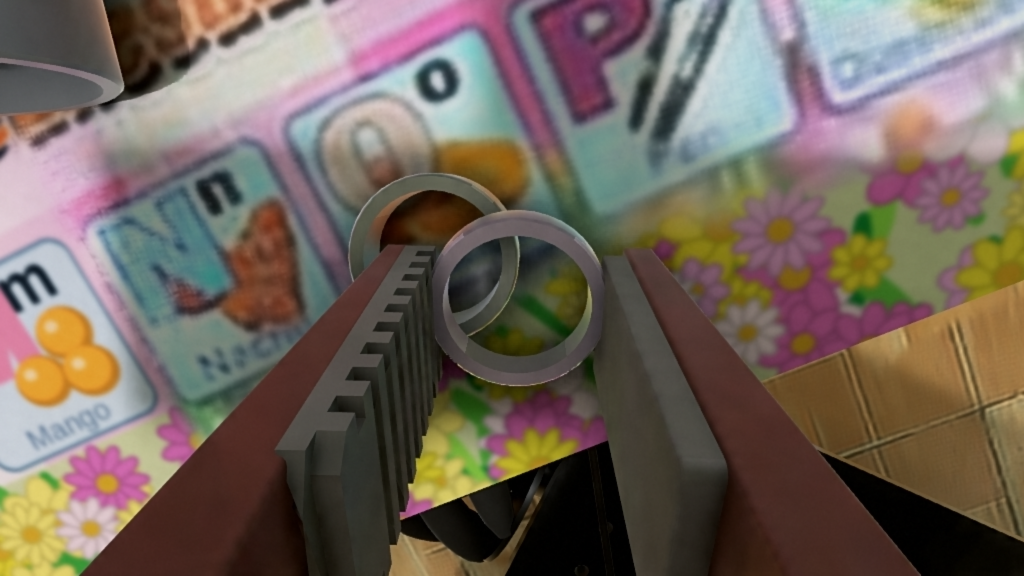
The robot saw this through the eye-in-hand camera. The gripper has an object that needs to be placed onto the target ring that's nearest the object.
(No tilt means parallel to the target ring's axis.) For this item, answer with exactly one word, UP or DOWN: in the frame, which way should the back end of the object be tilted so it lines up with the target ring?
UP
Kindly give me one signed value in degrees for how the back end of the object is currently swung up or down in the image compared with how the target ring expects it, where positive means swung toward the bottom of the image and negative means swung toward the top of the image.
+9°
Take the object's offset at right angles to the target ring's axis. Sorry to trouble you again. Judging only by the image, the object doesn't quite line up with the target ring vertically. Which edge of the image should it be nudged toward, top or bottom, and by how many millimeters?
Top, 4 mm
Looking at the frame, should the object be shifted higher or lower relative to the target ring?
Higher
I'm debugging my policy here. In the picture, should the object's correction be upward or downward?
Upward
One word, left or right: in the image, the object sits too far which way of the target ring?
right
